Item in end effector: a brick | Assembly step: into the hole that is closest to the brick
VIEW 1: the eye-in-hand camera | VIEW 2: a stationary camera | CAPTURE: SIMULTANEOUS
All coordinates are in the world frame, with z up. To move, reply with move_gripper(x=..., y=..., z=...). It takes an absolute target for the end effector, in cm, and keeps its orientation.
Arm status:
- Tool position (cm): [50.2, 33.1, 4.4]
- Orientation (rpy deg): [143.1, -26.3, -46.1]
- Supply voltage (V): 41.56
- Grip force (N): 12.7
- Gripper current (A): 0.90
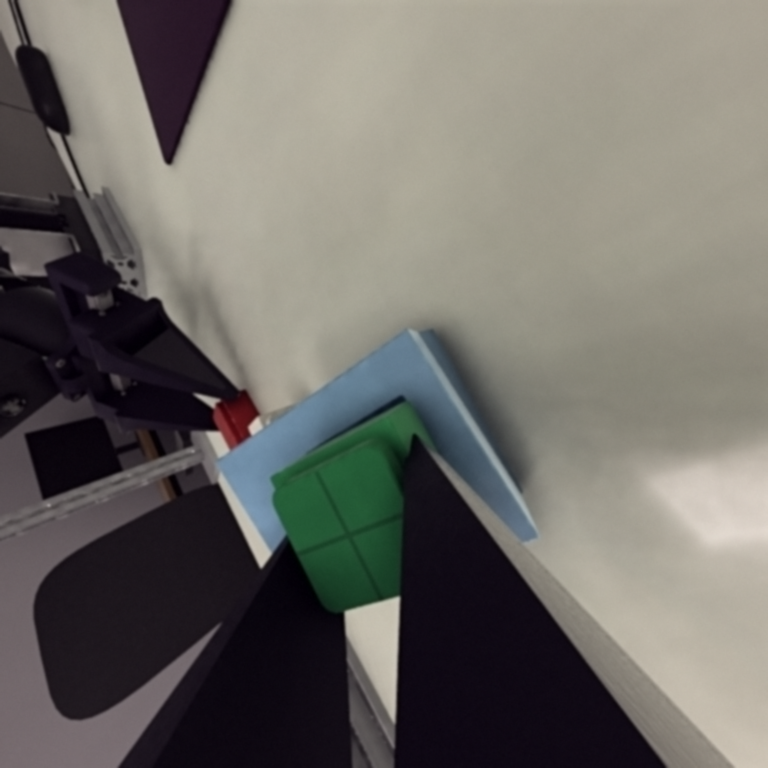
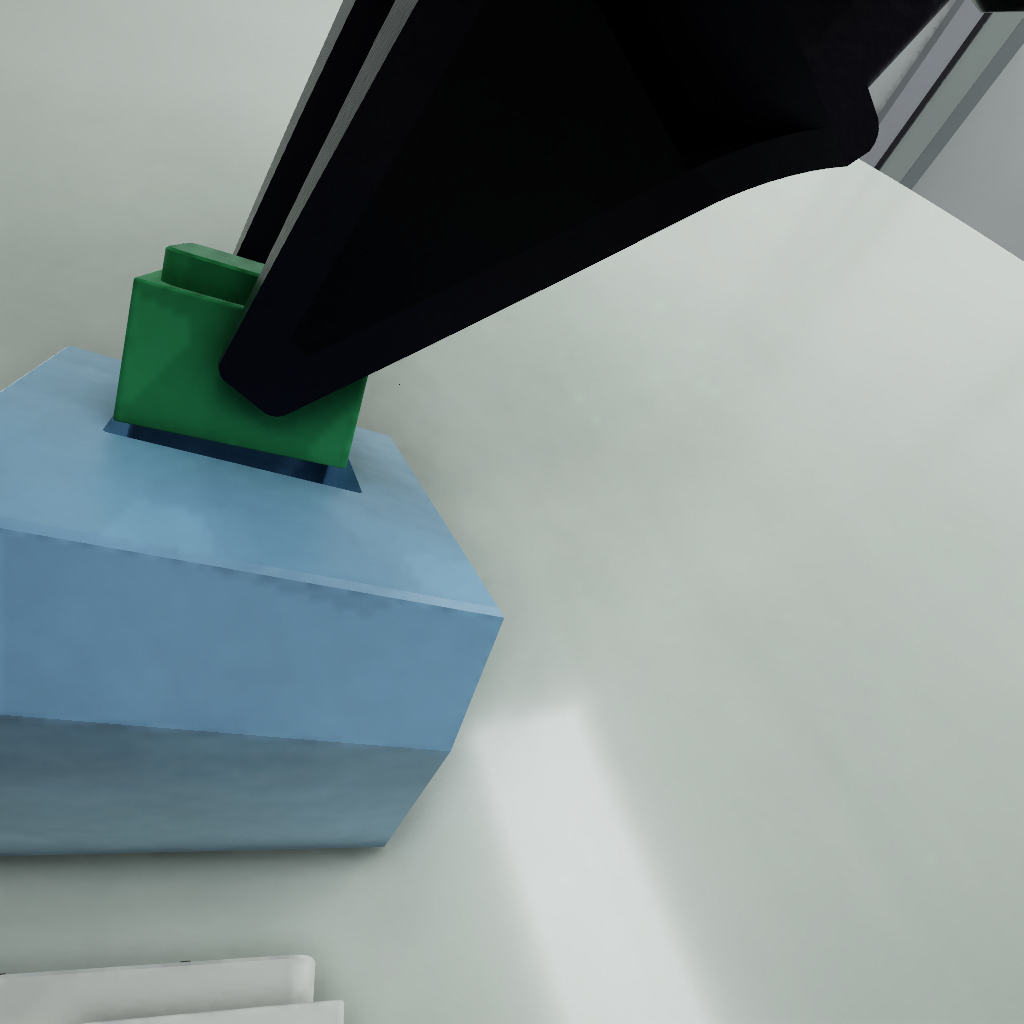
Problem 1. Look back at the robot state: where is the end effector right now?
[50.2, 33.1, 4.4]
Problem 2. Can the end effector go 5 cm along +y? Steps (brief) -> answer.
Now at [50.2, 33.1, 4.4]
Move by [0.0, 5.0, 0.0]
x: 50.2 + 0.0 = 50.2
y: 33.1 + 5.0 = 38.1
z: 4.4 + 0.0 = 4.4
Final answer: move_gripper(x=50.2, y=38.1, z=4.4)
